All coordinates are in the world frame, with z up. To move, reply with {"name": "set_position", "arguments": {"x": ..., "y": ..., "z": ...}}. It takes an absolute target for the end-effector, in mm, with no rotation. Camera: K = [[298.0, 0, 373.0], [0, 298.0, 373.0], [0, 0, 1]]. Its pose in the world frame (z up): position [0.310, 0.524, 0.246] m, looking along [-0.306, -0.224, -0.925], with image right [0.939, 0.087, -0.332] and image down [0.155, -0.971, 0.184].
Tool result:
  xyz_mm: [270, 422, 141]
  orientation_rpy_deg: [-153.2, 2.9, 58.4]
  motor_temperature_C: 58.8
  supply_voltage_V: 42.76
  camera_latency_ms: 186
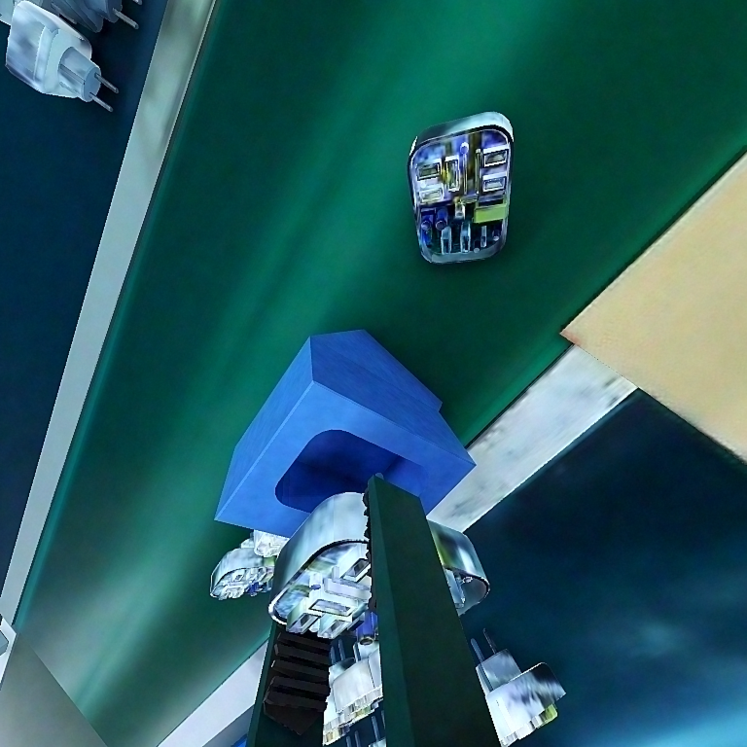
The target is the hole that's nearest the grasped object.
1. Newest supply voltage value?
42.76 V
